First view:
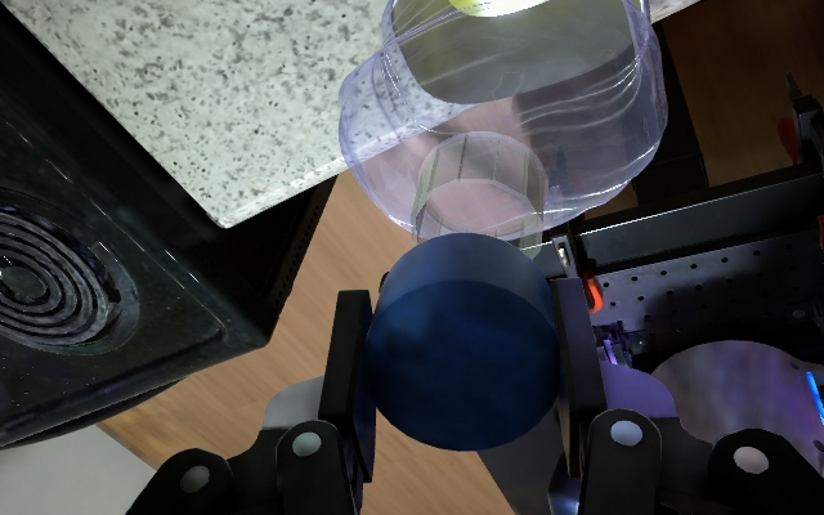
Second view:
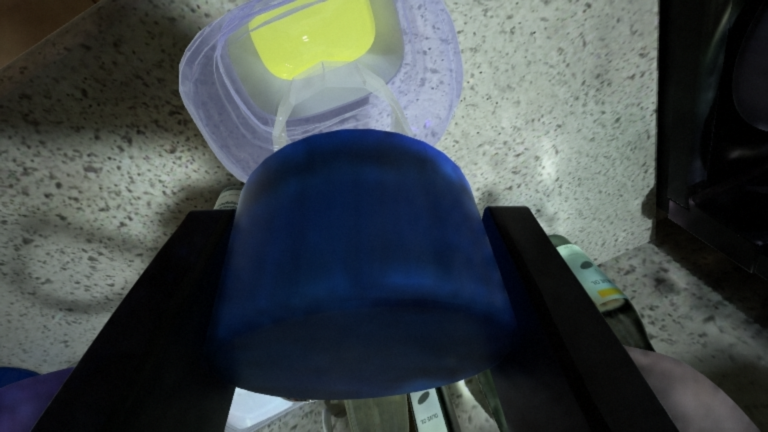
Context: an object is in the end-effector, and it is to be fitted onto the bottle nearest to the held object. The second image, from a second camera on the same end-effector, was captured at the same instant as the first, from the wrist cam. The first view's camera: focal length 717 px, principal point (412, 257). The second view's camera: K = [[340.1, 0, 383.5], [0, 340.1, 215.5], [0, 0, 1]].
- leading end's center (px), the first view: (465, 311)
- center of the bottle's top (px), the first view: (475, 232)
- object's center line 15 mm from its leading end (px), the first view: (463, 344)
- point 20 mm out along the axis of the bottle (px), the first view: (468, 283)
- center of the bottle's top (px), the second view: (345, 153)
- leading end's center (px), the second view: (358, 217)
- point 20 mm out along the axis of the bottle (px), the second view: (353, 192)
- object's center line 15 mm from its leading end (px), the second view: (362, 291)
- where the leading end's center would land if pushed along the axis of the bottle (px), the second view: (345, 152)
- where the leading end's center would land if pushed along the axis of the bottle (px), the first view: (475, 233)
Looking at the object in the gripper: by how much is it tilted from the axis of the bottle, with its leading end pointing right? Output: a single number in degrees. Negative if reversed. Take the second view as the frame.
+7
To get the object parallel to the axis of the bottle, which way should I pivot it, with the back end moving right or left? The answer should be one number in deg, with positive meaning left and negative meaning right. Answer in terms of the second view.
-7
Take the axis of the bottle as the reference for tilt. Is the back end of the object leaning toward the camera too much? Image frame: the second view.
No
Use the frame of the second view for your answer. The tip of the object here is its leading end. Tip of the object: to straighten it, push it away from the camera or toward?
Away
